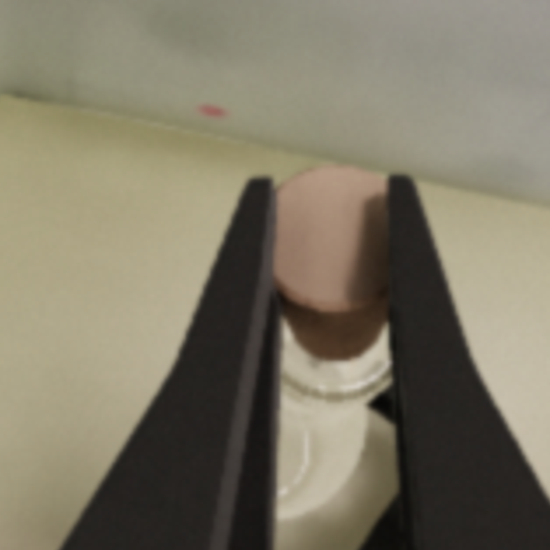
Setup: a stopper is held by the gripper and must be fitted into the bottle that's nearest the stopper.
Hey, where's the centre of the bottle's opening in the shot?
(335, 322)

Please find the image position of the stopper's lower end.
(336, 317)

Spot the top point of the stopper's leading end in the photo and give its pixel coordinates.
(336, 272)

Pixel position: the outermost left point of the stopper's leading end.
(287, 318)

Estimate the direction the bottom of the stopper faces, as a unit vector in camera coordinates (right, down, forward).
[0.01, 0.49, 0.87]

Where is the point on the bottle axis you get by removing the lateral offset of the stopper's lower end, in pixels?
(337, 319)

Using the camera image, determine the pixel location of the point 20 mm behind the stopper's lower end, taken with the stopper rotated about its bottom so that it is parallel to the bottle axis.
(354, 289)

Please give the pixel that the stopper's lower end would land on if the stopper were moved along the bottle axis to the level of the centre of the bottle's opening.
(334, 320)

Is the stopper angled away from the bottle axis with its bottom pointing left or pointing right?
right

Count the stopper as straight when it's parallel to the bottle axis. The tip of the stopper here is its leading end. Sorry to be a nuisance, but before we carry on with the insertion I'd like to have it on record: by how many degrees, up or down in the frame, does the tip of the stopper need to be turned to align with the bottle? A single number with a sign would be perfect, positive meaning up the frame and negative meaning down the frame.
+8°

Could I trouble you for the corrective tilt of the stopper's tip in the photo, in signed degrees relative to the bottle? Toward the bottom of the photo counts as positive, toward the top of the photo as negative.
-8°
